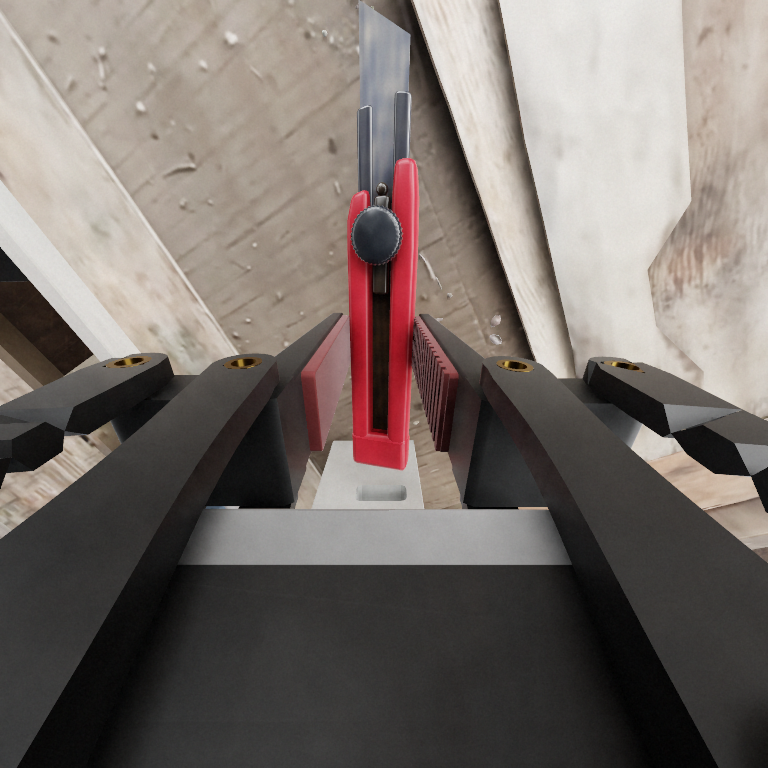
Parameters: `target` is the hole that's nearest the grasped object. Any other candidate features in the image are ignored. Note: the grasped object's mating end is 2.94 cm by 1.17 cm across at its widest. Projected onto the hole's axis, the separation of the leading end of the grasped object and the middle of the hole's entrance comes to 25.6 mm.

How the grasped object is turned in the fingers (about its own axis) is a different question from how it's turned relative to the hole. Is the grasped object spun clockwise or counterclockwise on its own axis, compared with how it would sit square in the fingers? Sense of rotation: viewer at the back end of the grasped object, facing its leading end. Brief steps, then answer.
Across its leading end, its midline runs from [356, 458] to [406, 467]
Square in the fingers, that would run from [354, 462] to [406, 462]
So it's rolled about 16° clockwise
So: Clockwise
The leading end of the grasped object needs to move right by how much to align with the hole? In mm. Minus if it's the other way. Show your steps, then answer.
Leading end at [380, 462], hole at [381, 492]
Gap along the axis ≈ 25.6 mm
Pushed straight in, it lands at [381, 498]
Its miss has a component of 0.3 px right
Scale that way ≈ 1.71 px/mm
Offset = 0.3 / 1.71 = 0.2 mm
So: -0.2
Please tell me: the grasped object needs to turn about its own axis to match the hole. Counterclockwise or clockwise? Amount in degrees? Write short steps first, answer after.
Across its leading end, its midline runs from [356, 458] to [406, 467]
Matched to the hole, that would run from [354, 462] to [406, 463]
So it's rolled about 15° clockwise
So: Counterclockwise, 15°
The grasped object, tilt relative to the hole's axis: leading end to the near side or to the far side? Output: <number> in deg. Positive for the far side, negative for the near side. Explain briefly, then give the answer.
If it were straight, the grasped object would be seen about 52° from end-on
It's seen about 54° from end-on
Its back end leans 54 - 52 = 2° to the far side, so its leading end points to the near side
So: -2
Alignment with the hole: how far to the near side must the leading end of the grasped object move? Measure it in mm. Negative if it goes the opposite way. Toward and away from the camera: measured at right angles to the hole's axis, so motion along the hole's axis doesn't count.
-4.8
